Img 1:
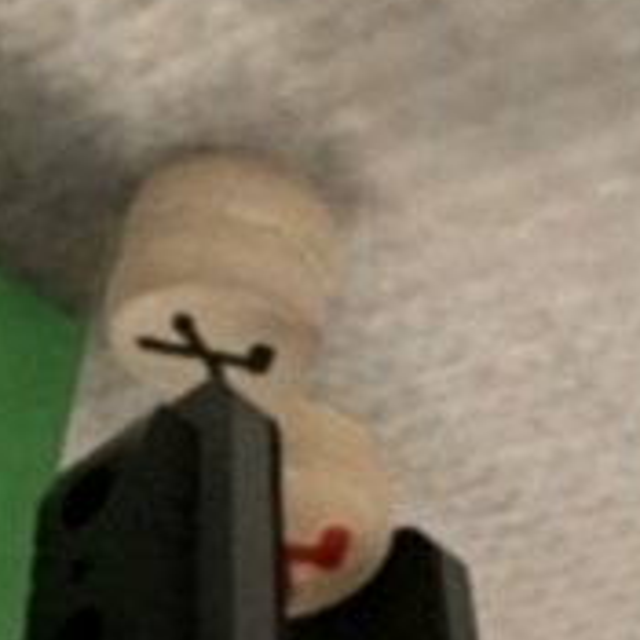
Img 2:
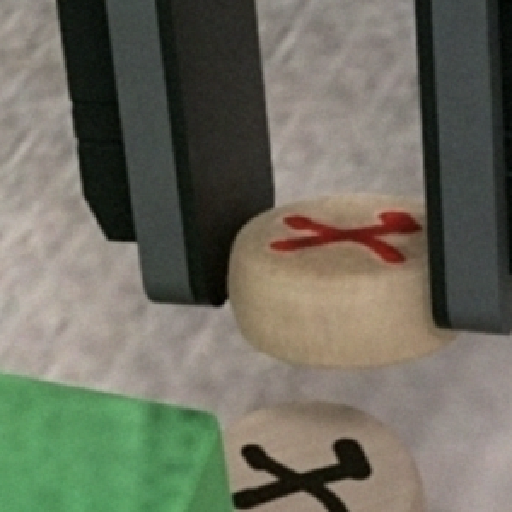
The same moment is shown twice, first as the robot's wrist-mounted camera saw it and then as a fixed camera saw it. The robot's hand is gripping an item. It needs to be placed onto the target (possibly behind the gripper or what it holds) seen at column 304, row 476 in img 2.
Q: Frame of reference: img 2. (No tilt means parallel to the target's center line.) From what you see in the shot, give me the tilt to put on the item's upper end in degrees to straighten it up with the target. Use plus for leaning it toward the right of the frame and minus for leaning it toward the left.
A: -2°
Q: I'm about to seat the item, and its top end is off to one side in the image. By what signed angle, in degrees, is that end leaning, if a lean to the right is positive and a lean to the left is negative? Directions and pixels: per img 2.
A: 2°
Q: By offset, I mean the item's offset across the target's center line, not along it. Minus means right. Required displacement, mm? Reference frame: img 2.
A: 6.3 mm
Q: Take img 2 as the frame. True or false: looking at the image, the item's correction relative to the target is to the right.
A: False
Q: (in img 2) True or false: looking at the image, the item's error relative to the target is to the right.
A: True
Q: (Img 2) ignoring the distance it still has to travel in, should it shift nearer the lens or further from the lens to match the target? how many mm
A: nearer the lens, 5.3 mm
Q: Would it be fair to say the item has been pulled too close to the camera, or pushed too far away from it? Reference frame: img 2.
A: pushed
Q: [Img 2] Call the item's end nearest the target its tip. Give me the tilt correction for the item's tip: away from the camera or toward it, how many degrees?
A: Away from the camera, 20°
